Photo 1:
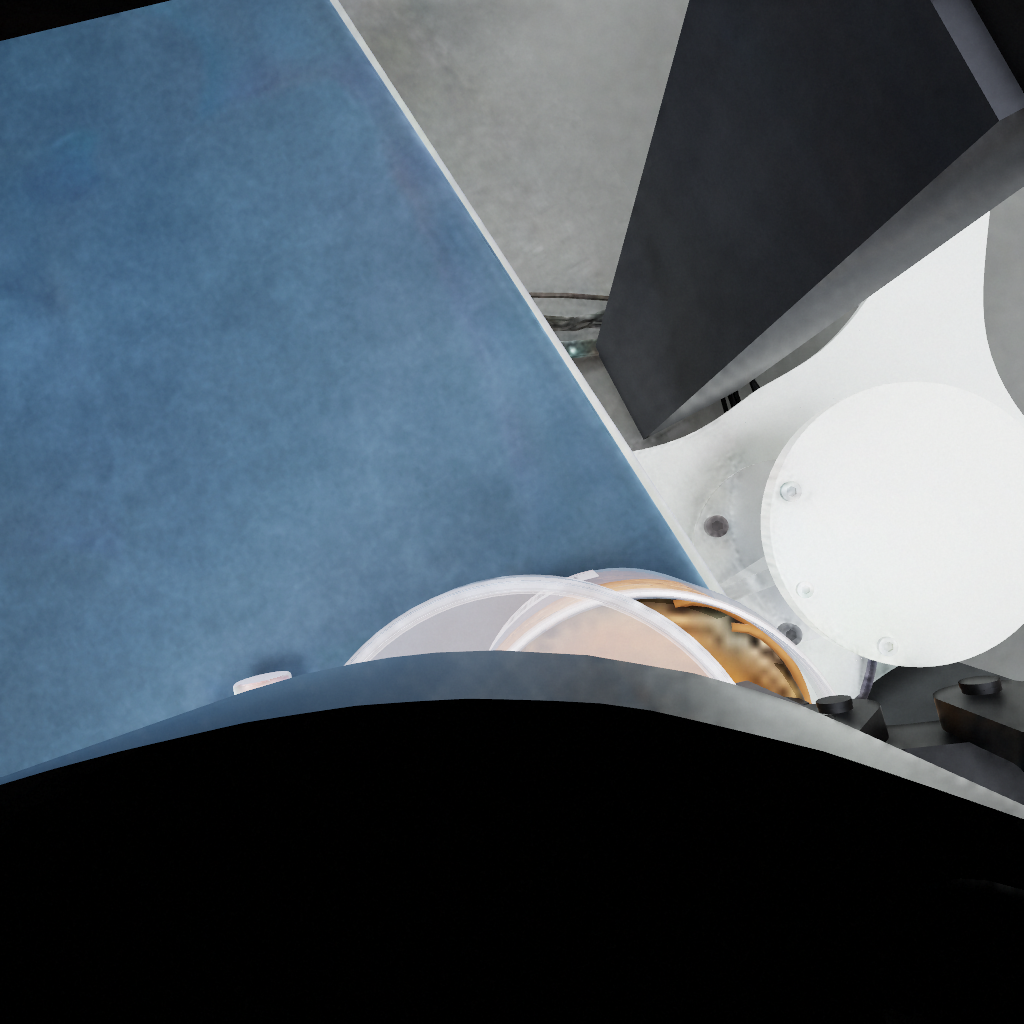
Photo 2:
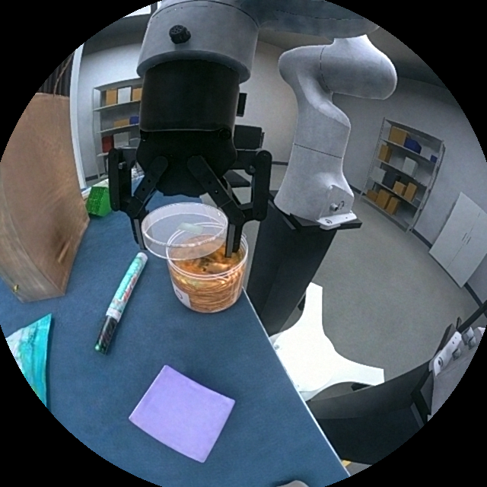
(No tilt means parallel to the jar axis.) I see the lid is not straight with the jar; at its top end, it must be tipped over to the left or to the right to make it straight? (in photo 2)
It must be tipped to the left.
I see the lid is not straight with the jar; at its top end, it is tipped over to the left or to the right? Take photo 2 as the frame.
It is tipped to the right.
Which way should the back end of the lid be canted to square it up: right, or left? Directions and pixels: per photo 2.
It should be canted left.
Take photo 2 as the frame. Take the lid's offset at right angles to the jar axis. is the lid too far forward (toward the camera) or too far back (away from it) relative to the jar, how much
too far back, 11.7 mm
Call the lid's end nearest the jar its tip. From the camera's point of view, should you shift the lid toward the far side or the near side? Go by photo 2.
The near side
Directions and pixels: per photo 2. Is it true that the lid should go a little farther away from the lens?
No
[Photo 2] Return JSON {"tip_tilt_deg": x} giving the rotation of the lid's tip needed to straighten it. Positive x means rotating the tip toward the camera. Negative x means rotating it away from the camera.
{"tip_tilt_deg": -2.5}
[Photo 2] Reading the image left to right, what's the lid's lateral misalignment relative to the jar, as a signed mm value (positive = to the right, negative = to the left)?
-20.9 mm
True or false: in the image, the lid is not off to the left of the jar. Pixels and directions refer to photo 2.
False
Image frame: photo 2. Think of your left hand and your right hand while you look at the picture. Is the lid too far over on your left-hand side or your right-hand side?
It's too far over on the left-hand side.
